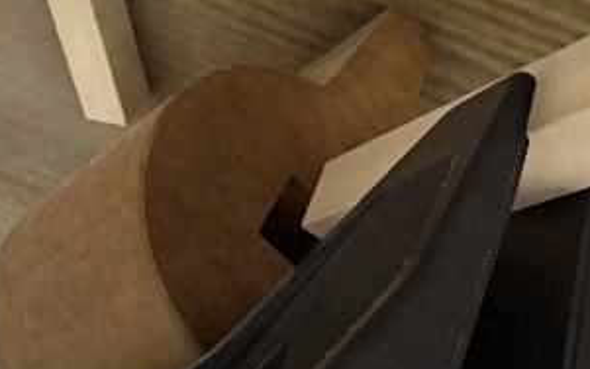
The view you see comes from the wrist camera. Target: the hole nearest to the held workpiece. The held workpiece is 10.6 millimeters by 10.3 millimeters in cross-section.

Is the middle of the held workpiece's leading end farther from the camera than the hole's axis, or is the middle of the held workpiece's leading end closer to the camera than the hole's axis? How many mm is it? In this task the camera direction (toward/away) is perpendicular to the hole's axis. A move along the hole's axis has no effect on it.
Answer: farther, 1 mm
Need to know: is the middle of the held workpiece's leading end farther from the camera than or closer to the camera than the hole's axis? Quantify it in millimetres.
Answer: farther, 1 mm
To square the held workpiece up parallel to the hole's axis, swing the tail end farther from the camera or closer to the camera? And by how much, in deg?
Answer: farther, 10°
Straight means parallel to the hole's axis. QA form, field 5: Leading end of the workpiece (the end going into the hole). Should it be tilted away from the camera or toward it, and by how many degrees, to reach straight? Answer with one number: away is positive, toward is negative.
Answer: -10°
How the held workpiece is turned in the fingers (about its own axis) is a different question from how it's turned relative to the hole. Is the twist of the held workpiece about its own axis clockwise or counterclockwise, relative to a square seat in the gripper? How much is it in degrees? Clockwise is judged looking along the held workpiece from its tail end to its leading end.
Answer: counterclockwise, 2°
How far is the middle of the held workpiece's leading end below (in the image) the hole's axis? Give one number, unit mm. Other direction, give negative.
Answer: 0
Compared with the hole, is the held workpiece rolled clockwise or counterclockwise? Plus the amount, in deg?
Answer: counterclockwise, 11°
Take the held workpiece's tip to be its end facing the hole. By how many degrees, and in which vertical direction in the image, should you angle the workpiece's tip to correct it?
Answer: 4° down
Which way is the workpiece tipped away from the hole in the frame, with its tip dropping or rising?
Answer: rising
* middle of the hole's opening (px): [304, 230]
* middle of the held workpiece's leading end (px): [342, 212]
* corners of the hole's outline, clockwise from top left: [291, 174], [348, 227], [317, 287], [257, 232]
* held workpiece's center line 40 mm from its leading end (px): [556, 127]
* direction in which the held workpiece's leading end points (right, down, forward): [-0.56, 0.24, 0.79]
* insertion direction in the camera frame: [-0.64, 0.35, 0.68]
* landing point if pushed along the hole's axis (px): [308, 230]
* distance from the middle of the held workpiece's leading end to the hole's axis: 1 mm
